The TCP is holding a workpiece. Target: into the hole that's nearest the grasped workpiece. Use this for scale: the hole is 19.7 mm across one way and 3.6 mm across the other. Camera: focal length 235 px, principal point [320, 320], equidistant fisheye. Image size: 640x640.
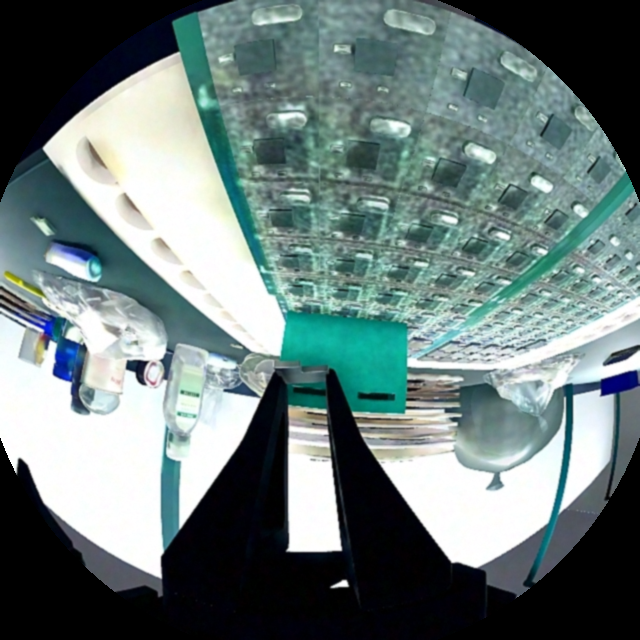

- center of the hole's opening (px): [310, 390]
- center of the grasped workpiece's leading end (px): [305, 380]
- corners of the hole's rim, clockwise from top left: [291, 385], [330, 389], [330, 396], [290, 392]
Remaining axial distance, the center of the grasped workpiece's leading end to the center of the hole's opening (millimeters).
Unclear from nearly end-on: probably 14 to 27 mm. A look from the side would settle it.
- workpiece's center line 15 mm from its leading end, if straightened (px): [303, 376]
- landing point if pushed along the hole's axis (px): [307, 384]
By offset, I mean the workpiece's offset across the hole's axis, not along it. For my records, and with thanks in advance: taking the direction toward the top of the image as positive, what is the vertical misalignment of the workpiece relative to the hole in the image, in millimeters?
+3.2 mm
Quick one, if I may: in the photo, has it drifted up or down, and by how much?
Up, 3.2 mm
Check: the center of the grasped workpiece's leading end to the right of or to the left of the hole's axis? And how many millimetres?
1.5 mm left
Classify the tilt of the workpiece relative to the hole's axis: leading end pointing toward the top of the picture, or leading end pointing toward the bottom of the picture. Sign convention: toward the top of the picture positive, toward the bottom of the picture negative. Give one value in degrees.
-11
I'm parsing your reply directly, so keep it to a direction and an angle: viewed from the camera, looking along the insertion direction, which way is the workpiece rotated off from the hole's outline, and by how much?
counterclockwise 9°
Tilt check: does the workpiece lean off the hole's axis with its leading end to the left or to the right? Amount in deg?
2° right
